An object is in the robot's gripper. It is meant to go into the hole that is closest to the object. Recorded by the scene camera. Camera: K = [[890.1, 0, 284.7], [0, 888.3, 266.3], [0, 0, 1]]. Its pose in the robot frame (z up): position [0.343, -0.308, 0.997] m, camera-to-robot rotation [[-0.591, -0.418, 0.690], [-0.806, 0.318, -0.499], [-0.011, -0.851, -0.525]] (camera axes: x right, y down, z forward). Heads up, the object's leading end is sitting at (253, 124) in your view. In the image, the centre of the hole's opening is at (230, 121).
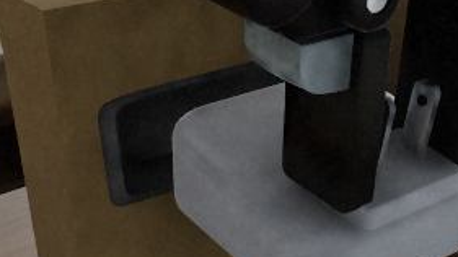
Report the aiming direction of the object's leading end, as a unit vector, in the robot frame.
[0.99, 0.03, 0.12]
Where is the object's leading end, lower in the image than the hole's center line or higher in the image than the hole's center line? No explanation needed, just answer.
Higher
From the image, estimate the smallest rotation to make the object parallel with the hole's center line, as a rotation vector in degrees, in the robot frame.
[0, 7, -2]
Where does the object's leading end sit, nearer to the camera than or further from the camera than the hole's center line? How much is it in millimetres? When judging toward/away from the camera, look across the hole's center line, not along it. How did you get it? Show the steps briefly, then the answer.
Leading end at (253, 124), hole at (230, 121)
Gap along the axis ≈ 10.8 mm
Pushed straight in, it lands at (229, 111)
Its miss has a component of 5.3 px nearer to the camera
Scale that way ≈ 3.02 px/mm
Offset = 5.3 / 3.02 = 1.8 mm
=> 1.8 mm nearer
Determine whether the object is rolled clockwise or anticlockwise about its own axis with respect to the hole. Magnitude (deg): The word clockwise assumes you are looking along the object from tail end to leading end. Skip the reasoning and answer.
0°
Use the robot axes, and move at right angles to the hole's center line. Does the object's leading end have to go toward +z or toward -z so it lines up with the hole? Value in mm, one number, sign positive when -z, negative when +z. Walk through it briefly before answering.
Move toward the bottom of the picture ≈ 1.9 mm, along [0.00, 0.60, -0.80]
Move further from the camera ≈ 1.8 mm, along [0.00, -0.80, -0.60]
z: 1.9 × -0.8 + 1.8 × -0.6 = -2.6 mm
=> 2.6
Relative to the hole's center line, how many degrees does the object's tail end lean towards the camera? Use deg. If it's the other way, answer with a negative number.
-5
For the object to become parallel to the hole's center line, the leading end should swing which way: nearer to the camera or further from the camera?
Further
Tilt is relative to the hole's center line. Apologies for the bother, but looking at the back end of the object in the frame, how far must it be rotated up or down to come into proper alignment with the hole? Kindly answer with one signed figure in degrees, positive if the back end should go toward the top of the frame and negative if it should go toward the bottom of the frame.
+4°
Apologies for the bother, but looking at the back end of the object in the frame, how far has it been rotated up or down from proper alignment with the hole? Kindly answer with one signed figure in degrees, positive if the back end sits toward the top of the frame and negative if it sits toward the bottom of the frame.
-4°
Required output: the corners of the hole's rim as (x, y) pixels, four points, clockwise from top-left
(113, 100), (329, 48), (326, 138), (124, 199)
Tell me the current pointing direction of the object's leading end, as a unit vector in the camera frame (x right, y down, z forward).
[-0.61, -0.50, 0.61]
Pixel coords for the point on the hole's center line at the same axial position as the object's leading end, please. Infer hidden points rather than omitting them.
(254, 134)
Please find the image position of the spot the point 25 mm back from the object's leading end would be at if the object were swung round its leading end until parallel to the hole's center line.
(313, 157)
